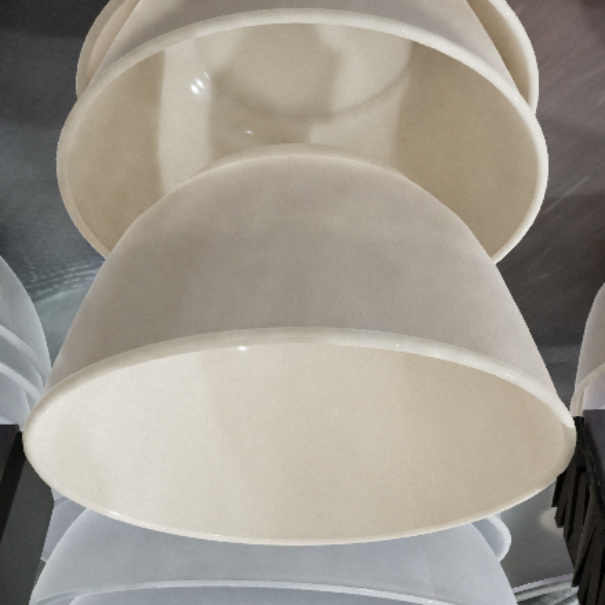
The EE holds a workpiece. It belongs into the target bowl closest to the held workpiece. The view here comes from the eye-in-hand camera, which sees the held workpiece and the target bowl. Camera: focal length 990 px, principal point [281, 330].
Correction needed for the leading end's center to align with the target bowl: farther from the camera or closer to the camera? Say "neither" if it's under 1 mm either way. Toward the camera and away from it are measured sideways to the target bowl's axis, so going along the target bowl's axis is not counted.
closer

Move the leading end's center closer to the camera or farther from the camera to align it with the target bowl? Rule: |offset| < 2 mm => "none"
closer
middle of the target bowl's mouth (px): [300, 200]
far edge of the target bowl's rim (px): [298, 318]
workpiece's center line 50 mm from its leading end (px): [298, 467]
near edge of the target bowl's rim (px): [304, 23]
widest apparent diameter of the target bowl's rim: 471 px
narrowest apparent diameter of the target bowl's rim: 293 px
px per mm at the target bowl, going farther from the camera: 3.2
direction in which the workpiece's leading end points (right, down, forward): [0.00, -0.88, 0.48]
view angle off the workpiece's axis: 55°
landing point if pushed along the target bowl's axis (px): [297, 218]
